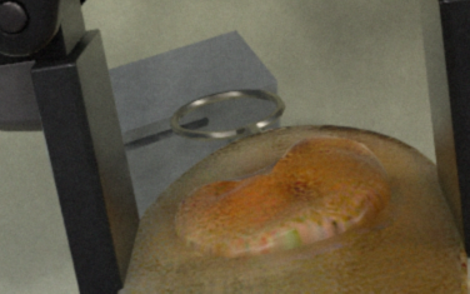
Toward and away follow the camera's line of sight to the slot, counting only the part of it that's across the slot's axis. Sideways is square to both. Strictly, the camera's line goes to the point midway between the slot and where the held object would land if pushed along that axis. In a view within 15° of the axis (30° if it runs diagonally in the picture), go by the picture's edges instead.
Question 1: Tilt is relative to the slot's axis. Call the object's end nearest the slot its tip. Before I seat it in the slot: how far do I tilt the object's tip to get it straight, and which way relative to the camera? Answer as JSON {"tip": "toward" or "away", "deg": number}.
{"tip": "toward", "deg": 23}
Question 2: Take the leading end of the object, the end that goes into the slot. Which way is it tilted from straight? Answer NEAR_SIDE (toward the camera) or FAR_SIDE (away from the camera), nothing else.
FAR_SIDE
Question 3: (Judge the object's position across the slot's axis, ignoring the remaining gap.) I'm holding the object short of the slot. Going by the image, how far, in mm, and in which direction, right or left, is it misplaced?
19 mm, right
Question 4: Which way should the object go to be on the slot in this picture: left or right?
left
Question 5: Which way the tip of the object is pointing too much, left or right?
It points too much to the right.
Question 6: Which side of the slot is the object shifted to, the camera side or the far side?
The camera side, 2 mm.
